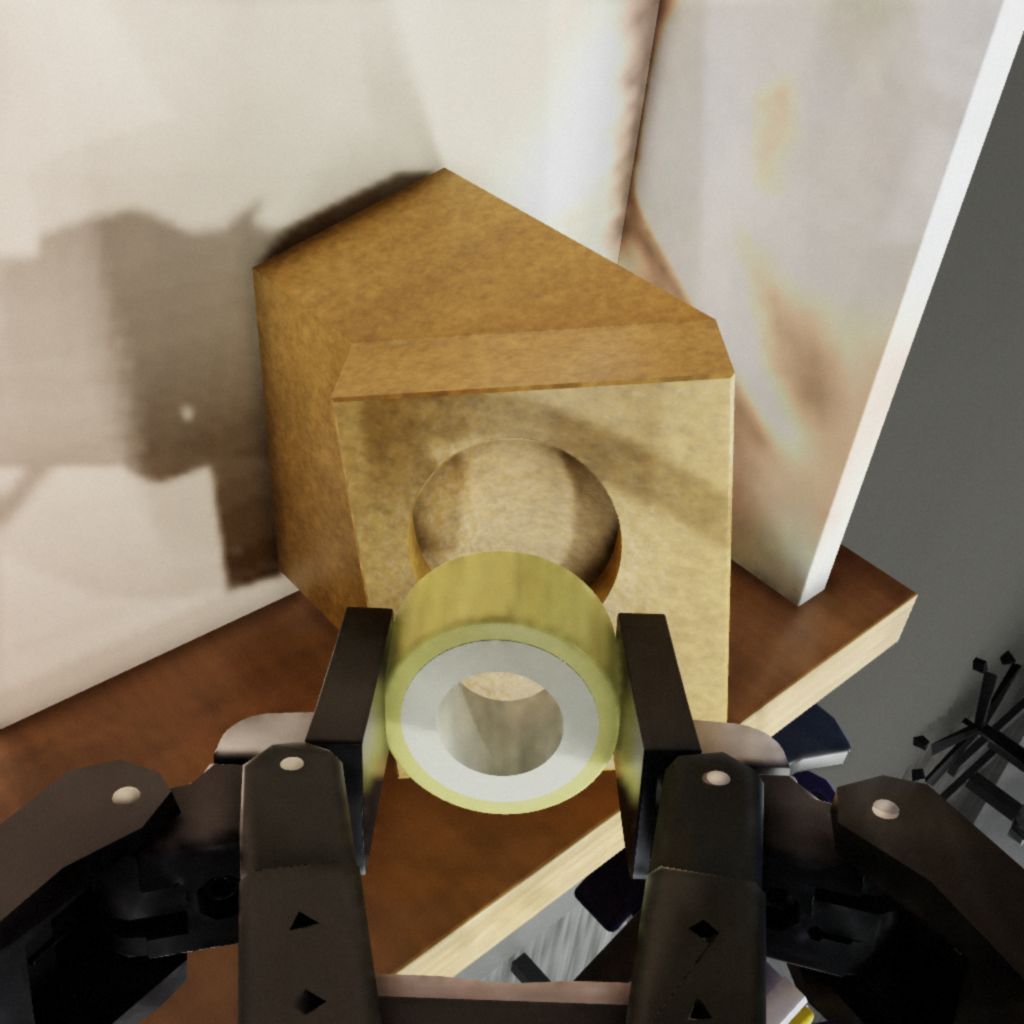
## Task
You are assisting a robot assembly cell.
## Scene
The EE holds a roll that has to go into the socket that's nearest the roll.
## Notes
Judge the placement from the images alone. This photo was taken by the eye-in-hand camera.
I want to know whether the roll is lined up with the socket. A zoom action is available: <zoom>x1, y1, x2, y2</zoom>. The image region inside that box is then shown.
<zoom>260, 340, 720, 800</zoom>
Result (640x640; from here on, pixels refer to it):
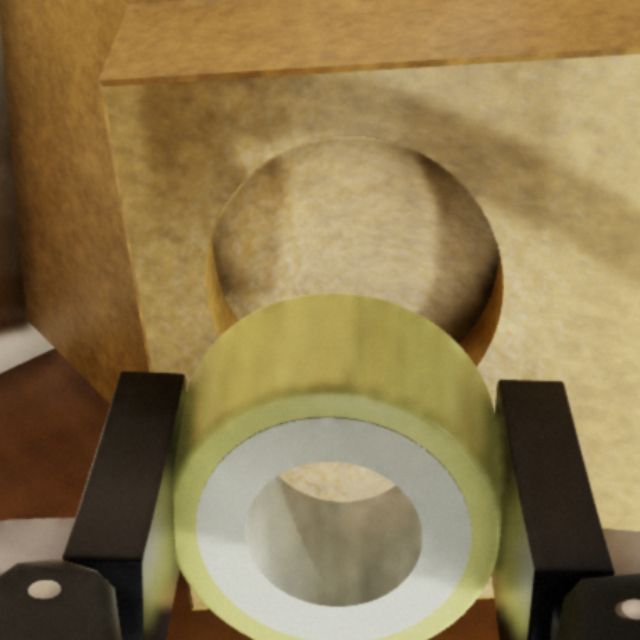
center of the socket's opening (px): [353, 289]
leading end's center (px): [339, 433]
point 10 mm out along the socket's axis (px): [351, 332]
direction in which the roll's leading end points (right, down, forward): [0.02, -0.58, 0.82]
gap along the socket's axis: 26.7 mm
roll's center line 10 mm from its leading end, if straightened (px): [336, 489]
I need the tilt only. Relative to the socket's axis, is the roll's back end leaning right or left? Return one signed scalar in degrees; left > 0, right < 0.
-1
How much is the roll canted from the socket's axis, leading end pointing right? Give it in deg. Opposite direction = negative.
-1
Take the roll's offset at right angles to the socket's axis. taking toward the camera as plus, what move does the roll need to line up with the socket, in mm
+2.7 mm
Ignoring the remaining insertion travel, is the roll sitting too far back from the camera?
Yes.
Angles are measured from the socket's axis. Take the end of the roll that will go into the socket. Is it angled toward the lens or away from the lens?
Toward the lens
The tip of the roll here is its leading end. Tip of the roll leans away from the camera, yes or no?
No
